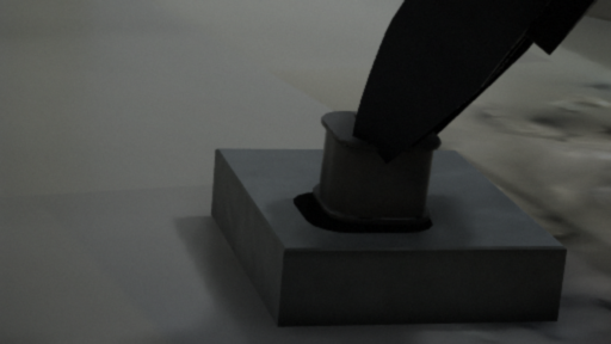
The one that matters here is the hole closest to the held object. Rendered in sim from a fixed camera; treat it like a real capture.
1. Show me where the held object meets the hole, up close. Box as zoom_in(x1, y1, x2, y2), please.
zoom_in(260, 34, 570, 344)
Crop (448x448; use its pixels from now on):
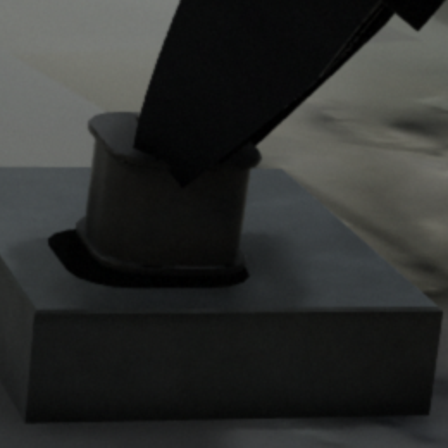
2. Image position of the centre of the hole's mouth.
x=147, y=257
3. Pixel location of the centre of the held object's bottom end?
x=159, y=247
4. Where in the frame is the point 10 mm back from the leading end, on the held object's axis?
x=166, y=192
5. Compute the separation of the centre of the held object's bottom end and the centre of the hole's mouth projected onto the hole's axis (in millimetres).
1
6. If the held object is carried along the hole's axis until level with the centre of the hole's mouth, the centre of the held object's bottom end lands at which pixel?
x=159, y=254
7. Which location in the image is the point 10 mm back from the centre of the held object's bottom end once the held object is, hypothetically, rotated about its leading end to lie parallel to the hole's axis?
x=165, y=191
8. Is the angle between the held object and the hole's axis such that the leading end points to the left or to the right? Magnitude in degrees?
2° left
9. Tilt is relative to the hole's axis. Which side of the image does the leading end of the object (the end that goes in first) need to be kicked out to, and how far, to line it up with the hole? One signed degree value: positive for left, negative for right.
-2°
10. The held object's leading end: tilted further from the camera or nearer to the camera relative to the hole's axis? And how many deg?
2° further
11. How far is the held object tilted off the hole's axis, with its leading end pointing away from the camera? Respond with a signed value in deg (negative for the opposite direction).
2
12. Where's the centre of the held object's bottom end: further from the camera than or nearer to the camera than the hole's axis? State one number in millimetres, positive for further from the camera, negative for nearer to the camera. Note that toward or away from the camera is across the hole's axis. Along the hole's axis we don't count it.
2
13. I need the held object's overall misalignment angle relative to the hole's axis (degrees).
3
